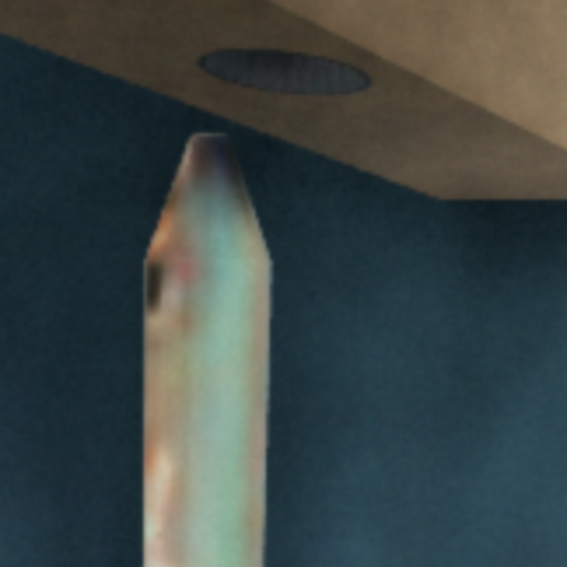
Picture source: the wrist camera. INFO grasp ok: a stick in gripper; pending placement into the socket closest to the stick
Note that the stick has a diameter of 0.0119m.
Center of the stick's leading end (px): [210, 134]
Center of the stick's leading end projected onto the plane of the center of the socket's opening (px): [215, 89]
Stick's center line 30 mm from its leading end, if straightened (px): [172, 459]
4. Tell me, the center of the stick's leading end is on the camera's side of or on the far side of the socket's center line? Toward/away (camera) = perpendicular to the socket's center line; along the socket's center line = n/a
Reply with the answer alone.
Far side
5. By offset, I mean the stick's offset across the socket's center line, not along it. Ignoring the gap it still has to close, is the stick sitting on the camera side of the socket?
No
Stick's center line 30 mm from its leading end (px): [204, 461]
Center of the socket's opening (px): [284, 73]
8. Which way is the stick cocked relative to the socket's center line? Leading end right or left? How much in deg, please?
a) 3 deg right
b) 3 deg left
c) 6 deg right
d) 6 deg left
d
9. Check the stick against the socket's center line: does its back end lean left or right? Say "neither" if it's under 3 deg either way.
Right
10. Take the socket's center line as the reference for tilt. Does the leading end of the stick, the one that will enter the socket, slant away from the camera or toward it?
toward
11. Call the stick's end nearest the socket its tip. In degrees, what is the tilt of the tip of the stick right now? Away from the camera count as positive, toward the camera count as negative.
-3°
